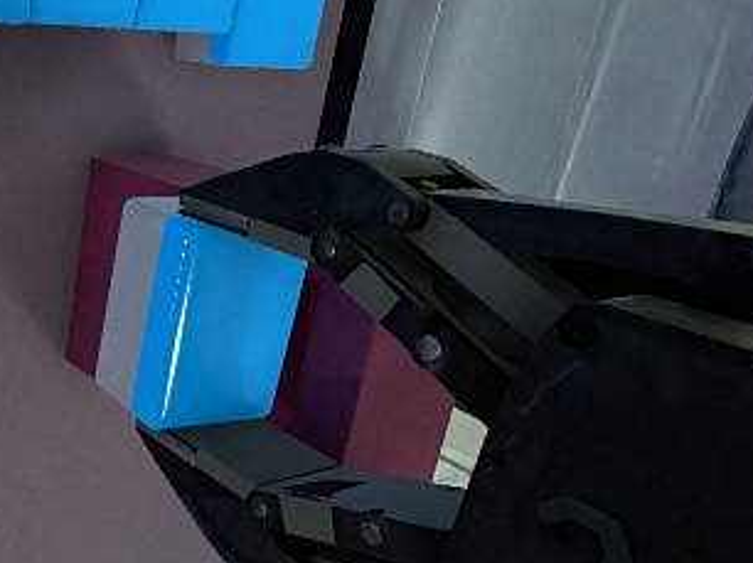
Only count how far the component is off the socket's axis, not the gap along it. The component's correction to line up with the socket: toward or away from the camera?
Away

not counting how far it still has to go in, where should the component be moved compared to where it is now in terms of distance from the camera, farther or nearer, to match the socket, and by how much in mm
farther, 12.1 mm

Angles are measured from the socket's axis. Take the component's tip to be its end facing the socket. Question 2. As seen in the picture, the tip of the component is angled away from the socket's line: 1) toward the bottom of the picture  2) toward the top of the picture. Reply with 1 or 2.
1

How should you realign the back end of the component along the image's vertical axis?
Tilt it down

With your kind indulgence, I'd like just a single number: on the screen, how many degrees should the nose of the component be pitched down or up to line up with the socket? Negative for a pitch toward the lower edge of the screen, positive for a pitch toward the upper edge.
+2°

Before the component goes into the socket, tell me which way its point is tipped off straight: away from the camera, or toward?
Toward

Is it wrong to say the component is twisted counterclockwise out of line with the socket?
Yes

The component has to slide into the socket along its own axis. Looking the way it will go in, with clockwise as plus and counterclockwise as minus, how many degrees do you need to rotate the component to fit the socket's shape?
-2°

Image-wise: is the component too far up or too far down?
Too far up

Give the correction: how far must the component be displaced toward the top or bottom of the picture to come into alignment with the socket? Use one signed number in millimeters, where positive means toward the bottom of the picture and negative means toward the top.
+13.7 mm

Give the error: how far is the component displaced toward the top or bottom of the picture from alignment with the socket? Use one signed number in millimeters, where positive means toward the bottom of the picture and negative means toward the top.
-13.7 mm
